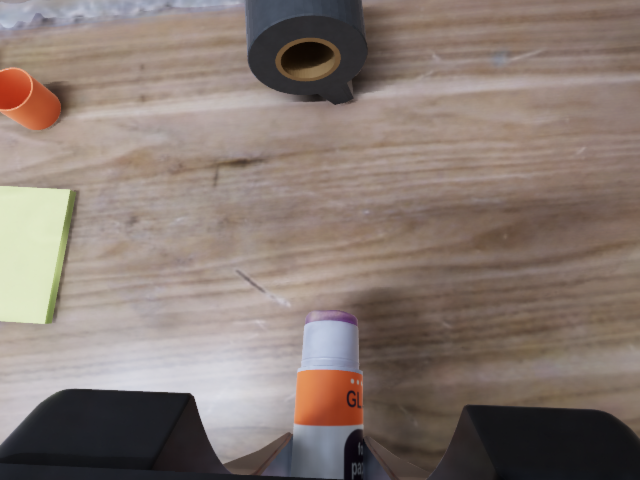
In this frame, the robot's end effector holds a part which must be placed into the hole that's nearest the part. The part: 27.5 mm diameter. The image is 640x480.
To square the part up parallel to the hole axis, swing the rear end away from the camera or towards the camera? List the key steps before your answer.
If it were straight, the part would be seen about 91° from end-on
It's seen about 73° from end-on
Its rear end leans 91 - 73 = 18° towards the camera, so its leading end points away from the camera
Final answer: away

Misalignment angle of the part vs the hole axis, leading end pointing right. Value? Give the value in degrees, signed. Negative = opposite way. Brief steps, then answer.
Leading end at [331, 315]
50 mm back along its center line: [327, 440]
If it were straight, that would be at [341, 434]
The difference has a component of 14.0 px left
At about 2.44 px/mm, that's 14.0 / 2.44 = 5.7 mm
Its rear end leans asin(5.7 / 50) = 7° that way, so its leading end points right
Final answer: 7
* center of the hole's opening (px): [308, 61]
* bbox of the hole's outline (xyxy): [280, 41, 335, 78]
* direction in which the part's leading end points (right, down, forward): [0.04, -0.88, 0.47]
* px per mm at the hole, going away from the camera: 1.3
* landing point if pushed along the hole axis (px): [308, 61]
